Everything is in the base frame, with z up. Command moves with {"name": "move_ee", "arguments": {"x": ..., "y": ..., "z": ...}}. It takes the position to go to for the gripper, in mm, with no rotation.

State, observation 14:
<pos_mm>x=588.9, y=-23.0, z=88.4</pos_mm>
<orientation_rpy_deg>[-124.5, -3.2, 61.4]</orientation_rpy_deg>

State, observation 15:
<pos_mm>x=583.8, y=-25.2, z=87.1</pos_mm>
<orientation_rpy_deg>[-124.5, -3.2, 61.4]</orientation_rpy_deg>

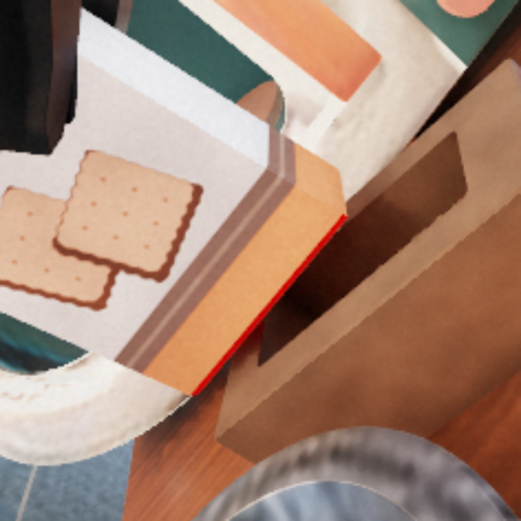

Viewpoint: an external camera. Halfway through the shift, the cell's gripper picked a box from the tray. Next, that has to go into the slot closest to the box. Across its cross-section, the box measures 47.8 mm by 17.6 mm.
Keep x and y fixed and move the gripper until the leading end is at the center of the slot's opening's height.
{"name": "move_ee", "arguments": {"x": 583.8, "y": -25.2, "z": 82.9}}

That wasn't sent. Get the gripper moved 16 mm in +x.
{"name": "move_ee", "arguments": {"x": 599.8, "y": -25.2, "z": 87.1}}
